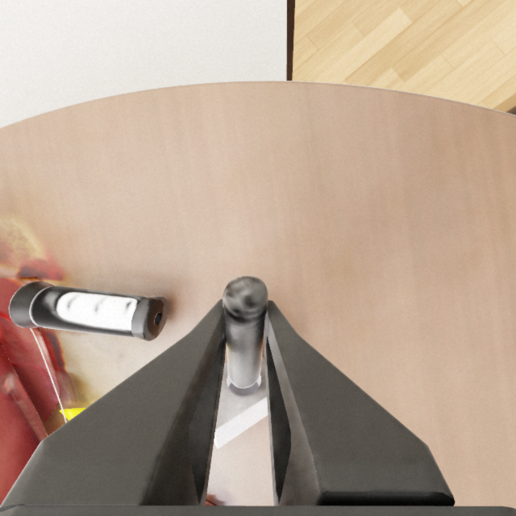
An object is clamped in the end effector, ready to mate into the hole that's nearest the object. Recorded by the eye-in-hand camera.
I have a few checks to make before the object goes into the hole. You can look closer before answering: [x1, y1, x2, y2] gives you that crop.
[170, 280, 320, 430]
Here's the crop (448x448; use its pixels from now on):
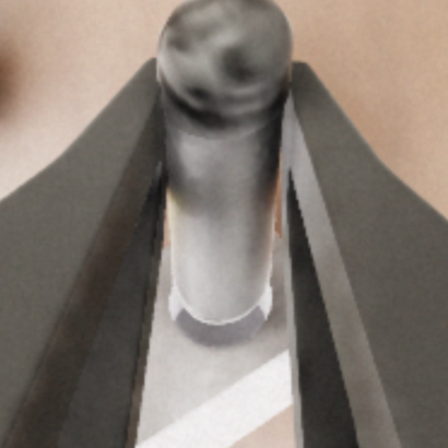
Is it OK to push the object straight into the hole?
Yes. It's lined up and straight, so slide it straight in.
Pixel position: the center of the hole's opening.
(220, 297)
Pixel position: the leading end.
(220, 286)
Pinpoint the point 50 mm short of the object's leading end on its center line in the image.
(221, 77)
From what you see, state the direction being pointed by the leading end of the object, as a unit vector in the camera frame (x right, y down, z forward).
[-0.03, 0.81, 0.58]
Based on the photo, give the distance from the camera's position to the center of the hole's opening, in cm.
14.7 cm
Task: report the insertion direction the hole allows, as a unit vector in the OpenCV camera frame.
[-0.04, 0.82, 0.57]
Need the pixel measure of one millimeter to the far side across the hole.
5.6
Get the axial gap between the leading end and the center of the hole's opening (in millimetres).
2.4 mm
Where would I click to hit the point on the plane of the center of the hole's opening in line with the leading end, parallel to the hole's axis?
(219, 294)
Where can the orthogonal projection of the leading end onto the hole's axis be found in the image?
(221, 289)
